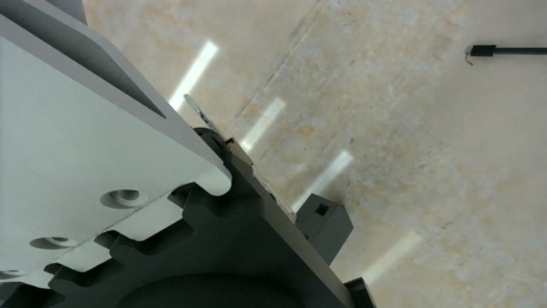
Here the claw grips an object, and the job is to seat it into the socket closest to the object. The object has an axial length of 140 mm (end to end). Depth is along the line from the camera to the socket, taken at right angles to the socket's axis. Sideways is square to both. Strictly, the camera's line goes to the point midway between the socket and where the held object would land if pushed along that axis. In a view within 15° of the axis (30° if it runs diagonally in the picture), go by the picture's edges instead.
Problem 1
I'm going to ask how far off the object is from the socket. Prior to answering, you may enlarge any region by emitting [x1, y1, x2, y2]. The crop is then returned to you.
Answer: [240, 180, 340, 280]
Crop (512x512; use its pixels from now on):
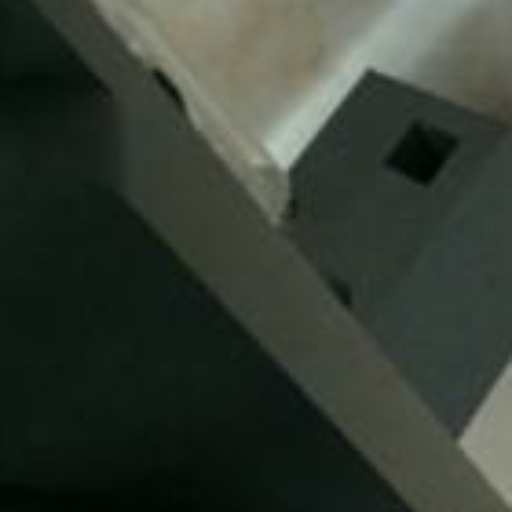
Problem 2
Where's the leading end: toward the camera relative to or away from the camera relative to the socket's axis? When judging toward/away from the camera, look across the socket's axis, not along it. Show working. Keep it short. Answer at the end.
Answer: Leading end at (269, 215), socket at (309, 304)
Gap along the axis ≈ 14.5 mm
Pushed straight in, it lands at (304, 258)
Its miss has a component of 36.7 px away from the camera
Scale that way ≈ 4.43 px/mm
Offset = 36.7 / 4.43 = 8.3 mm
=> away
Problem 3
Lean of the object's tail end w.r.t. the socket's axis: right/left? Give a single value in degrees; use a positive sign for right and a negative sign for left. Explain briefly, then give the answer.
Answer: Leading end at (269, 215)
10 mm back along its center line: (242, 184)
If it were straight, that would be at (243, 184)
The difference has a component of 0.5 px left
At about 5.76 px/mm, that's 0.5 / 5.76 = 0.1 mm
Its tail end leans asin(0.1 / 10) = 1° that way, so its leading end points right
=> -1
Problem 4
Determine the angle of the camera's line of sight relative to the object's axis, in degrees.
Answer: 43°
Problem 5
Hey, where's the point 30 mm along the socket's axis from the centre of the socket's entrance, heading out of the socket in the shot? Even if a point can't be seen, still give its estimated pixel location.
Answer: (229, 211)
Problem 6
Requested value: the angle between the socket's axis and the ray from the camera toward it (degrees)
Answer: 39°
